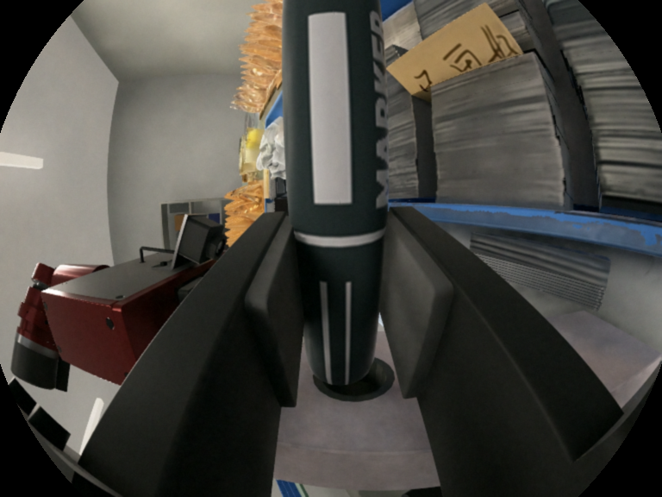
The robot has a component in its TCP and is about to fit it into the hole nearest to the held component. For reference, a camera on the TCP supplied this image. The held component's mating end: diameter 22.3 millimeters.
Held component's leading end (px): (340, 361)
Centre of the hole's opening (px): (353, 374)
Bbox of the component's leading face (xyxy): [308, 340, 371, 385]
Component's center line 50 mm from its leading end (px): (338, 213)
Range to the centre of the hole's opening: 9.1 cm
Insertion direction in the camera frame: [0.02, 0.99, 0.12]
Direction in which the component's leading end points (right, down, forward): [0.03, 0.93, 0.37]
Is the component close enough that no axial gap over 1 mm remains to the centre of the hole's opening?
No
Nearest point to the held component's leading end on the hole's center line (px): (354, 357)
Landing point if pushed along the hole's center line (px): (340, 378)
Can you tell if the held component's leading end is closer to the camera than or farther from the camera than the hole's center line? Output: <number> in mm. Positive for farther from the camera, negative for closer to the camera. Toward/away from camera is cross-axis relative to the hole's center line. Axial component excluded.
-2.1
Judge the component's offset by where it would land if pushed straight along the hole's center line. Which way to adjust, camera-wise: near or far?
Far.
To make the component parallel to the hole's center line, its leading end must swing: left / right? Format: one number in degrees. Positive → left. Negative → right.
-0.4
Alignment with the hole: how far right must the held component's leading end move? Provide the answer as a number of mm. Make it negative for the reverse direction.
4.7
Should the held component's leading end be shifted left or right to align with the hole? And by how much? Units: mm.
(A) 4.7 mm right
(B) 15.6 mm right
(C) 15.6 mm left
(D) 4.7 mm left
A
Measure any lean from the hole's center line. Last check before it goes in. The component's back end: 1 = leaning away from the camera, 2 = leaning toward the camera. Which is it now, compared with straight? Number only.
2
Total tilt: 14.6 degrees
